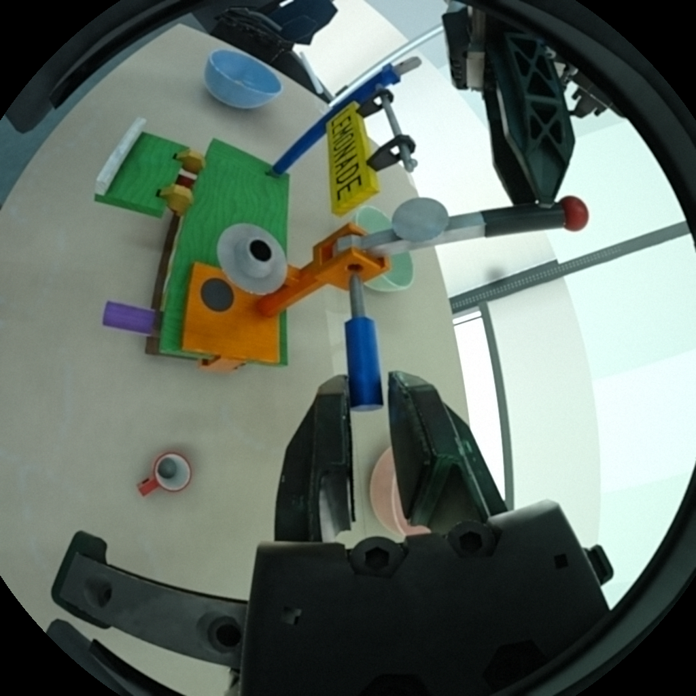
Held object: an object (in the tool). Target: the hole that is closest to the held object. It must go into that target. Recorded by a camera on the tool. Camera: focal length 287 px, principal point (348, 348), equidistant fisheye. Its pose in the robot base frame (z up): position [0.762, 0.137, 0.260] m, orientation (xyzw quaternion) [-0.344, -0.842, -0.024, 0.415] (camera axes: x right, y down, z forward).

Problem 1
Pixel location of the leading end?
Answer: (354, 275)
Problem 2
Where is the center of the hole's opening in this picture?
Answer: (354, 268)
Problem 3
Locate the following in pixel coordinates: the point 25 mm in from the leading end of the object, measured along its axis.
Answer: (359, 325)
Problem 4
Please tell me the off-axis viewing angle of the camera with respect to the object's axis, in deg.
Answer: 52.1
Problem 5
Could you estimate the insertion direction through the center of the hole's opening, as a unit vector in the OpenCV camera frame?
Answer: [-0.07, -0.96, 0.26]
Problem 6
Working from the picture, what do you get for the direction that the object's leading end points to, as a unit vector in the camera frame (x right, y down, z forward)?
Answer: [-0.06, -0.91, 0.40]
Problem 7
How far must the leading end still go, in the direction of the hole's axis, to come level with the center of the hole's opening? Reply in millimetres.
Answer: 4 mm
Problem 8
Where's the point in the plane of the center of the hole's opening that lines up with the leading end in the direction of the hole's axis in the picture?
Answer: (353, 268)
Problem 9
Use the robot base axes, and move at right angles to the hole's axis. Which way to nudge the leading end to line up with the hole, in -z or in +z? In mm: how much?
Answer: 0 mm
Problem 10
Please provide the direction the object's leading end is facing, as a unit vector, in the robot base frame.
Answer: [-0.79, -0.60, -0.08]
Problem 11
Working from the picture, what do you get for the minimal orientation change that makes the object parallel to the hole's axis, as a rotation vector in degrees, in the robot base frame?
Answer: [-4, 4, 6]
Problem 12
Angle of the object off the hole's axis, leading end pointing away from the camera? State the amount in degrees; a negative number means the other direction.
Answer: +8.6
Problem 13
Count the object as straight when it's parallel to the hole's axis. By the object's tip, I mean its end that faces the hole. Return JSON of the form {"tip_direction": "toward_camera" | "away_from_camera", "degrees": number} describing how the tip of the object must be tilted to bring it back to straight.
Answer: {"tip_direction": "toward_camera", "degrees": 8.6}
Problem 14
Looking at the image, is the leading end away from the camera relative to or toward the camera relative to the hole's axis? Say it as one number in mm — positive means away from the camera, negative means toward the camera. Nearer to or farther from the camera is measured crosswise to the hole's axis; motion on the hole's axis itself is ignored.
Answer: 0
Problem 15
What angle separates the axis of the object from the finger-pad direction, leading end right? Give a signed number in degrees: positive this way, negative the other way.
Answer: -0.1
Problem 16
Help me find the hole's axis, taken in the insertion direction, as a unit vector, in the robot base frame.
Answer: [-0.72, -0.69, 0.02]
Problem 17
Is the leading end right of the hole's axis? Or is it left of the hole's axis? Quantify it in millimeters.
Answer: 0 mm
